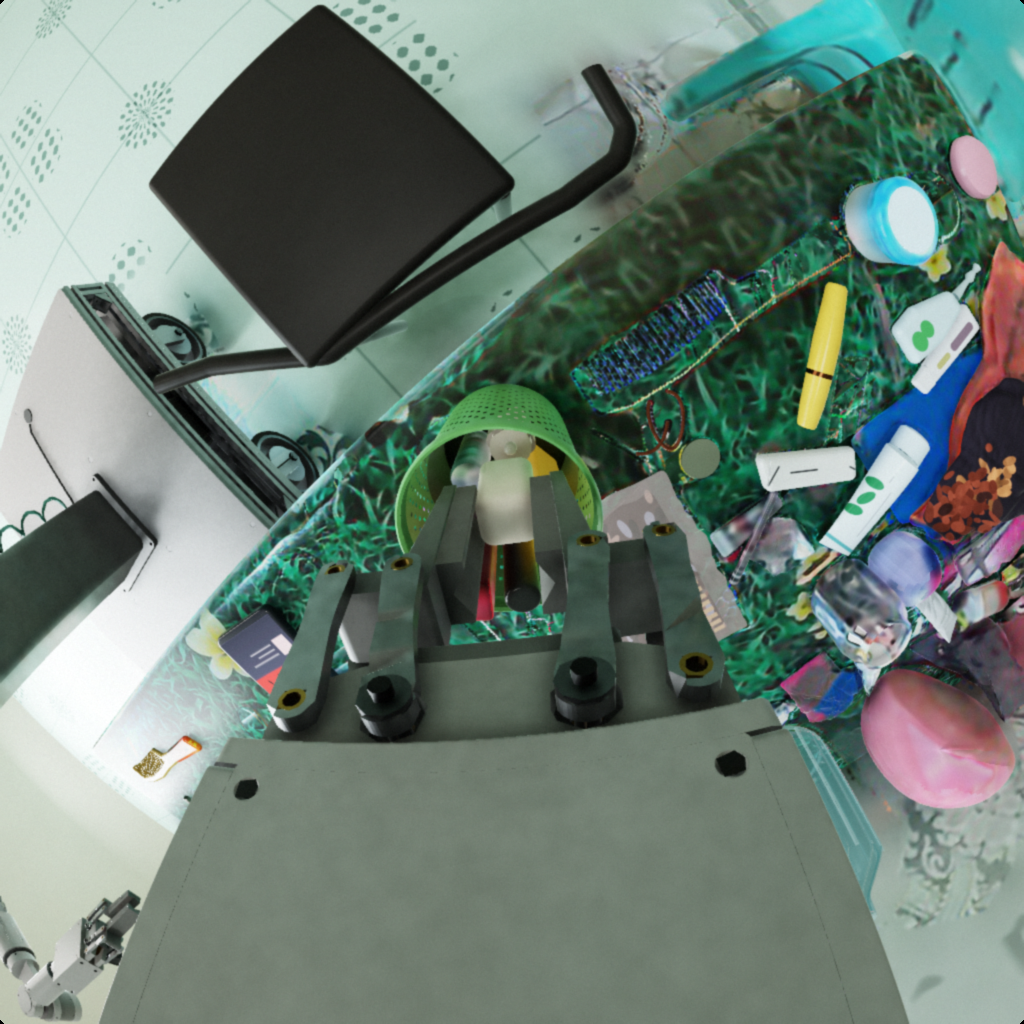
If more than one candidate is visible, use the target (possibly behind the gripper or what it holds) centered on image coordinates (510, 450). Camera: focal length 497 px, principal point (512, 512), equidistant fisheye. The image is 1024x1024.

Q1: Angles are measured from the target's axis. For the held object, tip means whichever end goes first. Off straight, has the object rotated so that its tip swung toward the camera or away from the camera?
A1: Toward the camera

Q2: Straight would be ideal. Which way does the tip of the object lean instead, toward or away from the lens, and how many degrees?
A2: Toward the lens, 4°

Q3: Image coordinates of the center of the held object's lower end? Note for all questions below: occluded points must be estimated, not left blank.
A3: (507, 481)

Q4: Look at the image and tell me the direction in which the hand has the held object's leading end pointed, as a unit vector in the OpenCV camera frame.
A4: [0.00, -0.48, 0.88]

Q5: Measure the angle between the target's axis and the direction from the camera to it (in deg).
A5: 17 deg

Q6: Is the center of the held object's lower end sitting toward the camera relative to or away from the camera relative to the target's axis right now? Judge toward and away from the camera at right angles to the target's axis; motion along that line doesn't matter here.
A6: Away

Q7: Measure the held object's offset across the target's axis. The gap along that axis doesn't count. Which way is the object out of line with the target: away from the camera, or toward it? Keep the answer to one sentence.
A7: It is out of line away from the camera.

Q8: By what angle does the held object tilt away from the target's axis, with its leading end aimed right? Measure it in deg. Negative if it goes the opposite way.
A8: -1

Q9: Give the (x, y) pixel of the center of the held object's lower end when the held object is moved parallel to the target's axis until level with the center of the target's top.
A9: (509, 453)

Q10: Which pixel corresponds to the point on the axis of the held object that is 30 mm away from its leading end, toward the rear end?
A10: (506, 516)
